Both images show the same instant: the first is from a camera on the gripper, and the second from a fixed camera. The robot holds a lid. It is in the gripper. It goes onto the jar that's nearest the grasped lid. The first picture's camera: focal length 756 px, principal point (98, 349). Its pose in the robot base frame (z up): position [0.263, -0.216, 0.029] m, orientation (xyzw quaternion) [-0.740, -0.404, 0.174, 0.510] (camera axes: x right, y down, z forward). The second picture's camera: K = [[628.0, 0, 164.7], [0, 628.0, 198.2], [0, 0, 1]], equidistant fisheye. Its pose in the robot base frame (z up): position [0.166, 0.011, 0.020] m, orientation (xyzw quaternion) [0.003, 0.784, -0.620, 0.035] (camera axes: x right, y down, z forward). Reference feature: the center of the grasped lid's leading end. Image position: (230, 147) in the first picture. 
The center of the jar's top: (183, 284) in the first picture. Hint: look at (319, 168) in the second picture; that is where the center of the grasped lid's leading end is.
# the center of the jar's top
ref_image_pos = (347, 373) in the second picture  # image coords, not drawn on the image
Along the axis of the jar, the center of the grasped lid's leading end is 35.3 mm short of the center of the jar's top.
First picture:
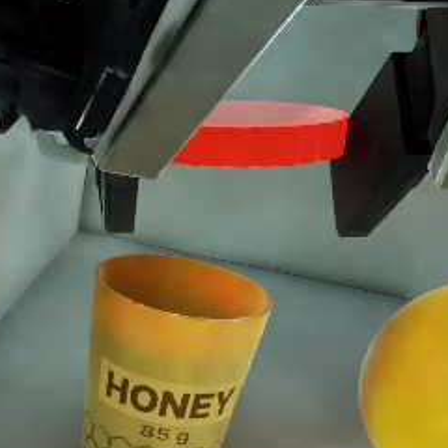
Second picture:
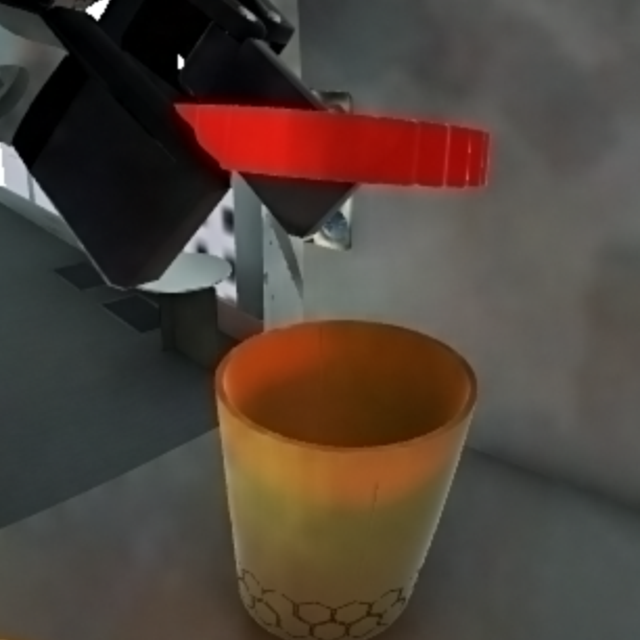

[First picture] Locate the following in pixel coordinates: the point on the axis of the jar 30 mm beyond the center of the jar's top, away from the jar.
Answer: (208, 164)
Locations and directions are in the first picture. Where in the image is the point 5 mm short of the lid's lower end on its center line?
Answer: (231, 124)
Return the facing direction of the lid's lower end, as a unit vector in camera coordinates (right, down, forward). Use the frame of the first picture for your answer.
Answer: [0.01, 0.91, 0.41]
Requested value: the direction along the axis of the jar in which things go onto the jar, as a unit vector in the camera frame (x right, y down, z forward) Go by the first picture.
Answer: [-0.15, 0.89, 0.42]
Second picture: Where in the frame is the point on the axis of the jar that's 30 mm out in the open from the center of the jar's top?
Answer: (354, 201)
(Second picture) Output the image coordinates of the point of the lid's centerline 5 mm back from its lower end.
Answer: (322, 135)
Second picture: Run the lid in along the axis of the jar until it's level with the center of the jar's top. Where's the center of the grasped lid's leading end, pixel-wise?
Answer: (315, 375)
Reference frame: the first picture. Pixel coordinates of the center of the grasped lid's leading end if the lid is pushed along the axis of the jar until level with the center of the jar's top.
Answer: (197, 292)
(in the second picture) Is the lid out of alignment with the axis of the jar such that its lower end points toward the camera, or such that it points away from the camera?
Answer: Toward
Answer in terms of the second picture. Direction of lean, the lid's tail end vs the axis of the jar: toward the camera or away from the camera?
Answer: Away
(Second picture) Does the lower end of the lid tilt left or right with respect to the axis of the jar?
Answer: Left
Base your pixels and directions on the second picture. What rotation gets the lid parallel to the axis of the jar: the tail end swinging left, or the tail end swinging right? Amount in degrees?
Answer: Left, 5°
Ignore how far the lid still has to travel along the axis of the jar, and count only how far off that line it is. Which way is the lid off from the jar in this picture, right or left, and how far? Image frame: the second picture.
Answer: Left, 5 mm
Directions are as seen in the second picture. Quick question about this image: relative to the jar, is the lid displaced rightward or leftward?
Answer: It's displaced leftward.
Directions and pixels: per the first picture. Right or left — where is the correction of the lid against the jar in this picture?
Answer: Left
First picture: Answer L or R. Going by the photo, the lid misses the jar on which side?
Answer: R
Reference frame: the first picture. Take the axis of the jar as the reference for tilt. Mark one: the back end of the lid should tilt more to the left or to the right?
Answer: right
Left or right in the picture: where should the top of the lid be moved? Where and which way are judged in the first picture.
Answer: Right
